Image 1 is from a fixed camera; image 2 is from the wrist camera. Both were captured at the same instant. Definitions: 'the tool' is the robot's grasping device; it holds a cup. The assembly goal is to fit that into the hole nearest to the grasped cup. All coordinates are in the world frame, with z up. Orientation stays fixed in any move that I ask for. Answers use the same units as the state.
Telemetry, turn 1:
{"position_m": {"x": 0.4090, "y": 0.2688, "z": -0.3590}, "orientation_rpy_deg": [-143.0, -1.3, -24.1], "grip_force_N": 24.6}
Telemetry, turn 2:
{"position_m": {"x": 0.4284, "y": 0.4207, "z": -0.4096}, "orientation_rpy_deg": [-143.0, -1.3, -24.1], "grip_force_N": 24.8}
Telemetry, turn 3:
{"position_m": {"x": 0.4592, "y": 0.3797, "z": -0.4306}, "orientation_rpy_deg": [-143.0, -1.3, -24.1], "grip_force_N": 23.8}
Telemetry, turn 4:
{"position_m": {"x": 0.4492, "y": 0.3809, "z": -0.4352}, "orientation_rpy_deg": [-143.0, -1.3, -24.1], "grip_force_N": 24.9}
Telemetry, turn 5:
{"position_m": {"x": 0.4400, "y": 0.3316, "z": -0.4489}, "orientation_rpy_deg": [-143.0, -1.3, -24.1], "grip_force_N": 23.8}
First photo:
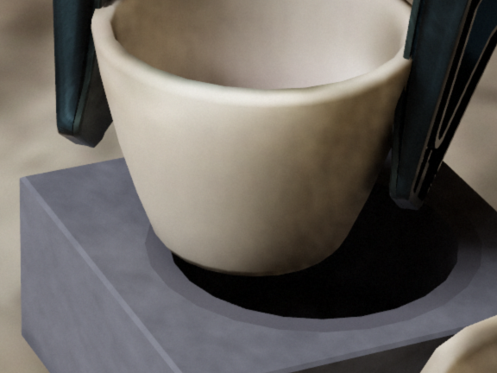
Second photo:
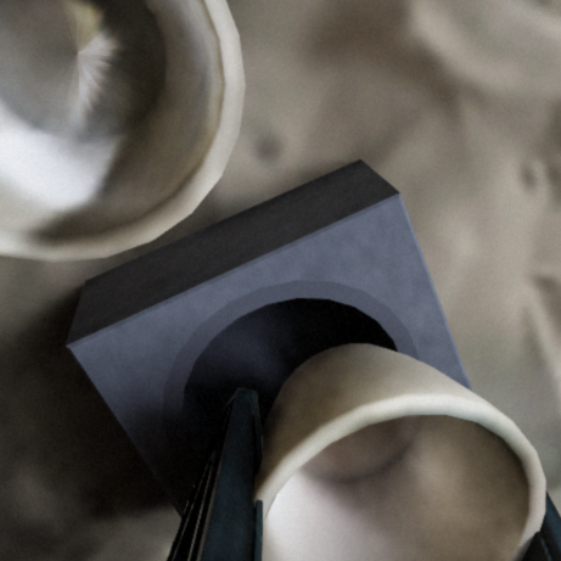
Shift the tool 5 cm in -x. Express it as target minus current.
{"x": -0.0500, "y": 0.0000, "z": 0.0000}
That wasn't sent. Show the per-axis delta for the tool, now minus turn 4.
{"x": -0.0092, "y": -0.0493, "z": -0.0137}
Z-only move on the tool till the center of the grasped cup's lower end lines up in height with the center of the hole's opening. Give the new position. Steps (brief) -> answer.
Now at {"x": 0.4400, "y": 0.3316, "z": -0.4489}
Move by {"x": 0.0000, "y": 0.0000, "z": -0.0012}
x: 0.4400 + 0.0000 = 0.4400
y: 0.3316 + 0.0000 = 0.3316
z: -0.4489 - 0.0012 = -0.4501
Answer: {"x": 0.4400, "y": 0.3316, "z": -0.4501}
